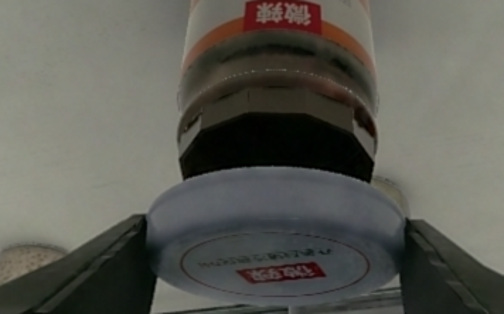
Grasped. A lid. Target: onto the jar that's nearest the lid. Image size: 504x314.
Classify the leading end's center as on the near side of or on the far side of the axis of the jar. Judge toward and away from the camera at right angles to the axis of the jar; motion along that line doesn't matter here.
near side
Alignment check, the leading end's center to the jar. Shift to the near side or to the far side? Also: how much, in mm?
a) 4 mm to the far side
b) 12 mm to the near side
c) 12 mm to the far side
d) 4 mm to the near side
c
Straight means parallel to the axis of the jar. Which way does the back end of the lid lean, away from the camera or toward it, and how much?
Away from the camera, 8 degrees.
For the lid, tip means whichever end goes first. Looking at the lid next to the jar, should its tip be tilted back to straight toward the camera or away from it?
Its tip should be tilted back away from the camera.
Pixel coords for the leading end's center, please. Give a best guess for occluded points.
[275, 227]
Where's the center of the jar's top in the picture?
[276, 177]
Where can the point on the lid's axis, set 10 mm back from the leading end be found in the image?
[275, 265]
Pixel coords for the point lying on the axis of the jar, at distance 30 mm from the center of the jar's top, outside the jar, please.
[273, 271]
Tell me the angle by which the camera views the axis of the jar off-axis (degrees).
54°
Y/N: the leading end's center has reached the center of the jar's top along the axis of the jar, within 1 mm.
no
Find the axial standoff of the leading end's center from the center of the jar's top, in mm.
24 mm
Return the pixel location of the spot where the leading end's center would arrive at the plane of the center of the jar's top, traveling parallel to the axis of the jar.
[277, 151]
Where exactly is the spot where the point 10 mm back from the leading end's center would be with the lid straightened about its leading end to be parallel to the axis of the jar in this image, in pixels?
[274, 263]
